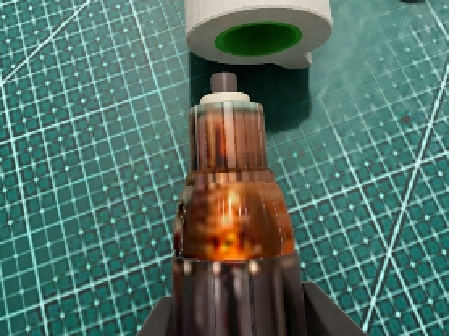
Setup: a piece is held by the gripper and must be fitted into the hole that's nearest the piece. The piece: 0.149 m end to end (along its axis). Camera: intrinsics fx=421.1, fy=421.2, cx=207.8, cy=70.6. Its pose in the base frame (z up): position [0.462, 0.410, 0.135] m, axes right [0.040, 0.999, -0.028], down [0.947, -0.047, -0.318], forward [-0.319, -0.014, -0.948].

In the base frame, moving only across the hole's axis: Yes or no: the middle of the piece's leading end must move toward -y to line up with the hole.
No
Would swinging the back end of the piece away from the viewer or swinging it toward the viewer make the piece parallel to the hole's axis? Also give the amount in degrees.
Toward, 1.7°
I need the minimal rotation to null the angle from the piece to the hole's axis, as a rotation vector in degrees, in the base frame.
[0, -2, 0]
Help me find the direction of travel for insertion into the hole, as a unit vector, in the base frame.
[-1.00, 0.00, 0.00]
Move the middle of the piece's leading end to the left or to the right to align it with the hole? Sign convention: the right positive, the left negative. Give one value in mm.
9.9
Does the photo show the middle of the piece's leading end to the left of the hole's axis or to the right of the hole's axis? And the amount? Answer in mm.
Left, 9.9 mm
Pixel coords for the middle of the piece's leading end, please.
[223, 75]
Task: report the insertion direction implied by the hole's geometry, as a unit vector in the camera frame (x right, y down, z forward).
[-0.04, -0.95, 0.32]
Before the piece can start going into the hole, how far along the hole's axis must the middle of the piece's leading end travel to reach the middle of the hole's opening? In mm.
9.6 mm
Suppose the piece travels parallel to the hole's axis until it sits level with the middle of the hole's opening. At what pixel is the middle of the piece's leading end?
[221, 41]
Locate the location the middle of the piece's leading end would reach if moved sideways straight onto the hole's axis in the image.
[261, 74]
